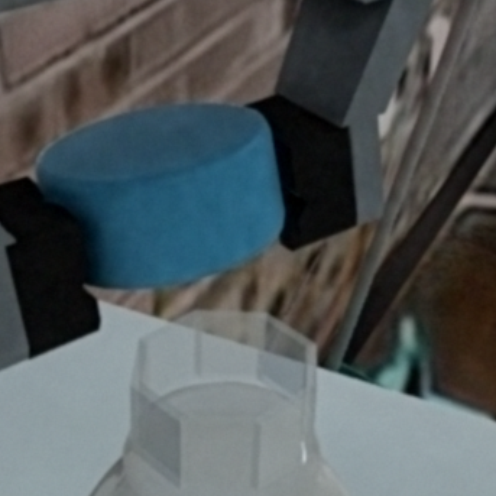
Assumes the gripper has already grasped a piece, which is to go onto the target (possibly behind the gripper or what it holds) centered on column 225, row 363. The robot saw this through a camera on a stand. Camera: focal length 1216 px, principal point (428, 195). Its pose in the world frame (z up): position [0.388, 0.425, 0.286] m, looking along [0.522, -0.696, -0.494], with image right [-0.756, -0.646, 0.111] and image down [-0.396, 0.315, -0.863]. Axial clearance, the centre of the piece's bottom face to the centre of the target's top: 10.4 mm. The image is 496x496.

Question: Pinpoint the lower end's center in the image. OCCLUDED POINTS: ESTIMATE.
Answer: (173, 240)
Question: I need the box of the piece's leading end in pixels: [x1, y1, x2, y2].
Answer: [58, 195, 285, 294]
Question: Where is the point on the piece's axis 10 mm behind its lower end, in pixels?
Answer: (159, 173)
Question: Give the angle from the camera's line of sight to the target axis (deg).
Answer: 52
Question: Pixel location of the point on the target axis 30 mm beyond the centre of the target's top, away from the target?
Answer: (233, 165)
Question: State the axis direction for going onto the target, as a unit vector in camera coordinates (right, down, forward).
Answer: [-0.11, 0.86, 0.49]
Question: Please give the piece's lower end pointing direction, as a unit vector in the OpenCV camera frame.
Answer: [0.11, 0.92, 0.39]
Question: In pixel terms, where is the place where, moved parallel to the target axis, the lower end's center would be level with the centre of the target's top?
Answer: (173, 302)
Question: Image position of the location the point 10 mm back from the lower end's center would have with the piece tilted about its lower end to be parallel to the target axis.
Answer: (174, 177)
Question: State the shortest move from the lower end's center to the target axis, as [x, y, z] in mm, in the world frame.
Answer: [-15.2, 3.6, 0.0]
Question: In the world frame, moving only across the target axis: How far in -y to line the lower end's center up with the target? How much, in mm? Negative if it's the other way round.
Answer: -3.6
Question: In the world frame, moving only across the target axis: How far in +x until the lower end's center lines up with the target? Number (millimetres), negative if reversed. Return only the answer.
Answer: -15.2
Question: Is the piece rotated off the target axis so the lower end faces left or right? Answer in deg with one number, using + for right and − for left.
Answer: 12
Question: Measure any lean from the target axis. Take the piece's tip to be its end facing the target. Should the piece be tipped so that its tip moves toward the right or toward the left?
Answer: Its tip should move toward the left.
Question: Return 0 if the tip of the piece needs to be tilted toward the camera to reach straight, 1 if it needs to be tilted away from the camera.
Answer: 1
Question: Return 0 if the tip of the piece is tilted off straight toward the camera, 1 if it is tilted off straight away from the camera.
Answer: 0
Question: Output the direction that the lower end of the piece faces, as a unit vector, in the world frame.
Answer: [-0.25, -0.05, -0.97]
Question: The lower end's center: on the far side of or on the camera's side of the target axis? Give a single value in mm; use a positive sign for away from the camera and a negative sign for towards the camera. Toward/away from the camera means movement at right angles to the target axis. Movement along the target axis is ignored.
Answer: 13.8
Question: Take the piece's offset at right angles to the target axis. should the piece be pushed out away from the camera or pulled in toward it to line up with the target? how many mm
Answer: pulled in toward the camera, 13.8 mm
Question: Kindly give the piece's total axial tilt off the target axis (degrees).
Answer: 15
